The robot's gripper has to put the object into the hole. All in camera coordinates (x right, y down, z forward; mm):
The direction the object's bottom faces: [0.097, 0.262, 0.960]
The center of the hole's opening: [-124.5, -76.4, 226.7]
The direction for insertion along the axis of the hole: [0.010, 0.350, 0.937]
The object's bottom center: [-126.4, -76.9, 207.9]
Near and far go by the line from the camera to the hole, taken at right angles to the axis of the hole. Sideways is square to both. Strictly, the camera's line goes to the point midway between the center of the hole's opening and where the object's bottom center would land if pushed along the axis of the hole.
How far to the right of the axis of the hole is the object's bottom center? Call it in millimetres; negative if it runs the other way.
-5.3
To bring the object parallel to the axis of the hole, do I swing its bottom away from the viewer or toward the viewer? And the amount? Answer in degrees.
Toward, 1°
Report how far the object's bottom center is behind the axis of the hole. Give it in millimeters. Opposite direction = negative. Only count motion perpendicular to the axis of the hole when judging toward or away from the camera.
-3.5
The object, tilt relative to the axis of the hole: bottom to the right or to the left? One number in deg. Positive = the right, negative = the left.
7
